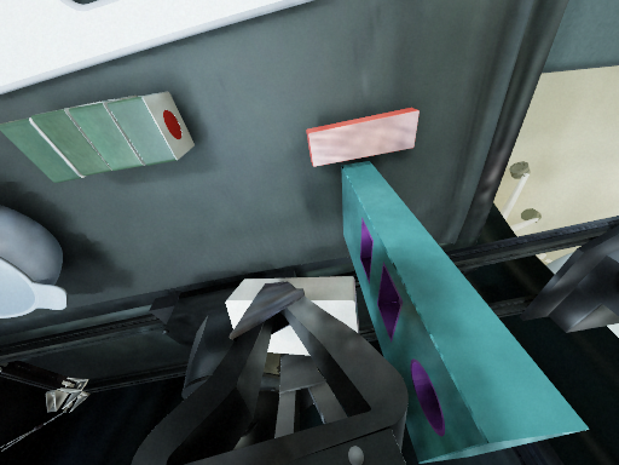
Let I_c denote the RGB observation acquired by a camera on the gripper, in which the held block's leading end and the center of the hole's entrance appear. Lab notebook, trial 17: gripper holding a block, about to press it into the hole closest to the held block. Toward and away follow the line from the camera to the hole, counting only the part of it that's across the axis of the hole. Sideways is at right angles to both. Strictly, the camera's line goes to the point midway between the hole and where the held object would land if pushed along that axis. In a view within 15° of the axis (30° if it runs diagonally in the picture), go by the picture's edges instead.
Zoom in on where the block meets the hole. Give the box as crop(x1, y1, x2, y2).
crop(160, 150, 420, 410)
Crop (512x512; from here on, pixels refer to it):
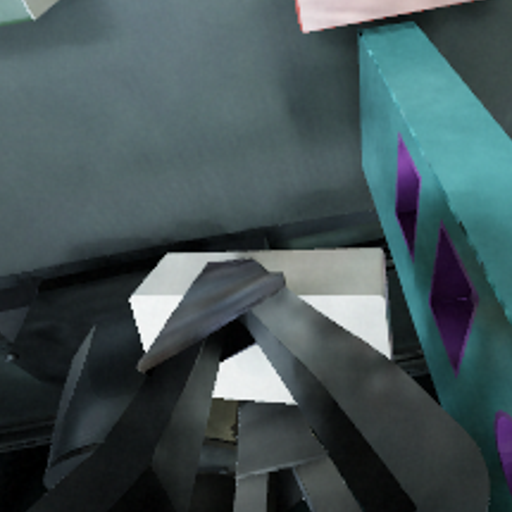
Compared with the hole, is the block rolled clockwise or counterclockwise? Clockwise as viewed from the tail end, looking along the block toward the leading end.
Counterclockwise
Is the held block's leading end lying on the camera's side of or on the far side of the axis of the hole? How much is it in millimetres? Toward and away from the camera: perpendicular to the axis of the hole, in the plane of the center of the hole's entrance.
Unclear from this view: probably between 7.0 mm to the camera's side and 3.0 mm to the far side. I'd look again from closer, or from another side.
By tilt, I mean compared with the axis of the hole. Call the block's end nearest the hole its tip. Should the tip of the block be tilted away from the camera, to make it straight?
Yes
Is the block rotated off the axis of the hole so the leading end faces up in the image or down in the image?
Down
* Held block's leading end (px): (391, 328)
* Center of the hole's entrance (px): (448, 301)
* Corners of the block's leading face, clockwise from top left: (388, 249), (393, 350), (395, 411), (389, 298)
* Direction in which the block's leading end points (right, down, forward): [0.98, -0.05, -0.21]
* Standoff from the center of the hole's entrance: 17.5 mm
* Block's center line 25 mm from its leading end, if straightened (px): (303, 341)
